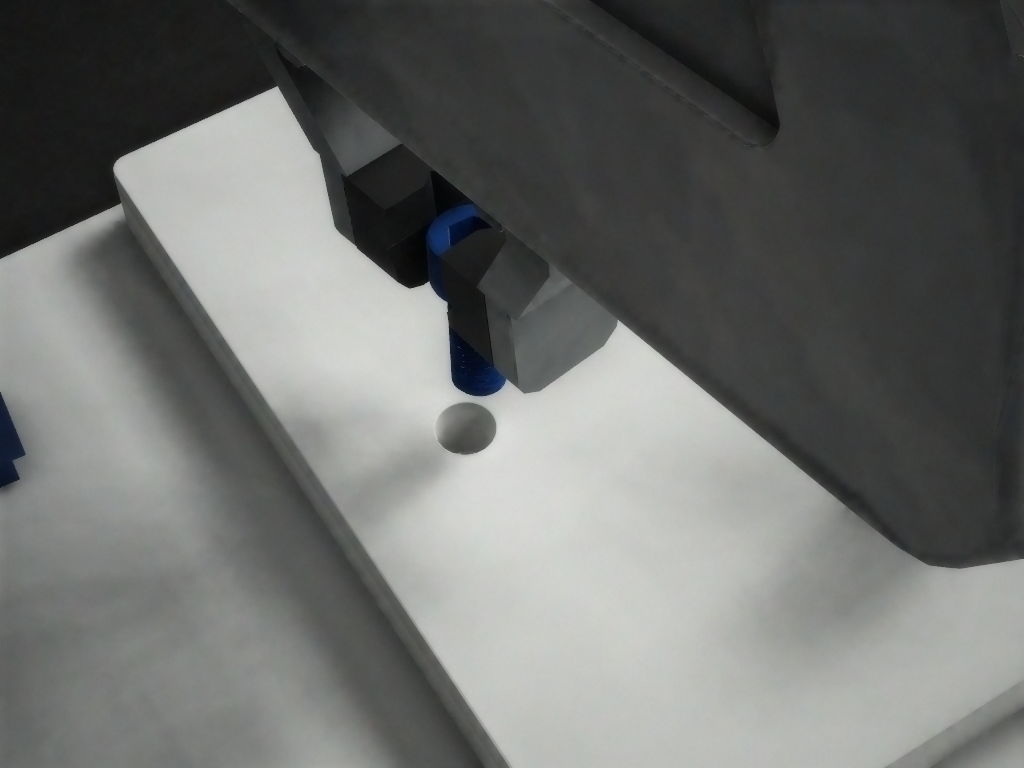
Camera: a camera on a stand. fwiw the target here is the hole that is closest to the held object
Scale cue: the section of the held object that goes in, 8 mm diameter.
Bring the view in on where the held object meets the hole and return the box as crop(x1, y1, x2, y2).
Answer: crop(400, 330, 590, 520)
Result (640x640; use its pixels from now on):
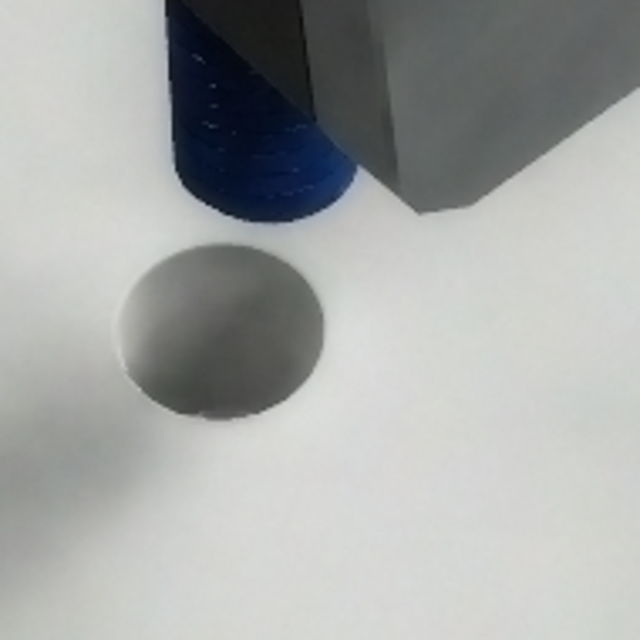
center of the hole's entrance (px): [220, 329]
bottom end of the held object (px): [267, 161]
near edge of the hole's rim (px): [223, 417]
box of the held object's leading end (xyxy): [173, 92, 360, 230]
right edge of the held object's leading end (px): [361, 156]
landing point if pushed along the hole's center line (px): [271, 292]

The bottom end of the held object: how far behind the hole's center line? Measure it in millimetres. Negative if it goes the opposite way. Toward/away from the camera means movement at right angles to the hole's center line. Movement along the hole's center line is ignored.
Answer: +1.9

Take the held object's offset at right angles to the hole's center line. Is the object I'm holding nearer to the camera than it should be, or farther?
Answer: It's farther than it should be.

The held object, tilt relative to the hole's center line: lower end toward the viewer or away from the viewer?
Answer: toward
